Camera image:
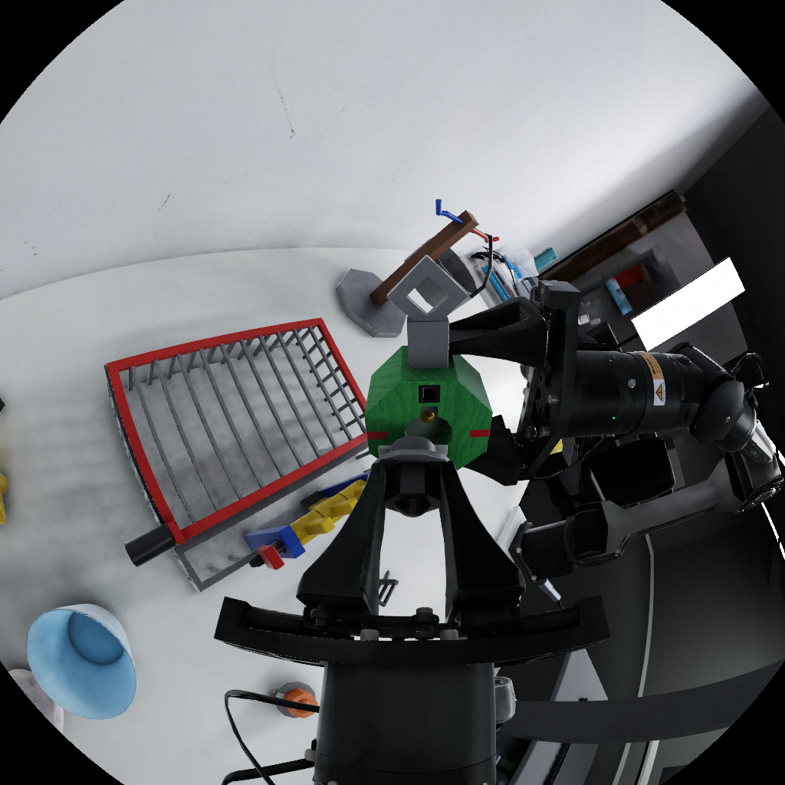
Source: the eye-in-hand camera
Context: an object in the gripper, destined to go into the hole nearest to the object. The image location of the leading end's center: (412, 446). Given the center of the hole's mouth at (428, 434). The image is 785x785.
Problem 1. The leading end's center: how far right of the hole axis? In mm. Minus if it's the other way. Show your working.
Leading end at (412, 446), hole at (428, 434)
Gap along the axis ≈ 7.0 mm
Pushed straight in, it lands at (412, 437)
Its miss has a component of 16.2 px left
Scale that way ≈ 1.88 px/mm
Offset = 16.2 / 1.88 = 8.6 mm
=> -8.6

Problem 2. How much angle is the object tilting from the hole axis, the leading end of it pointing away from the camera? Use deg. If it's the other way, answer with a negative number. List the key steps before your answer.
If it were straight, the object would be seen about 44° from end-on
It's seen about 59° from end-on
Its back end leans 59 - 44 = 15° away from the camera, so its leading end points toward the camera
=> -15

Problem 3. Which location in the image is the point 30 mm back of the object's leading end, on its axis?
(412, 500)

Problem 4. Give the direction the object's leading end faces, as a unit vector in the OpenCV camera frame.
[0.03, -0.76, 0.65]

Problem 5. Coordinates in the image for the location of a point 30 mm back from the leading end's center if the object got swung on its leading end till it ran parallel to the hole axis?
(413, 492)
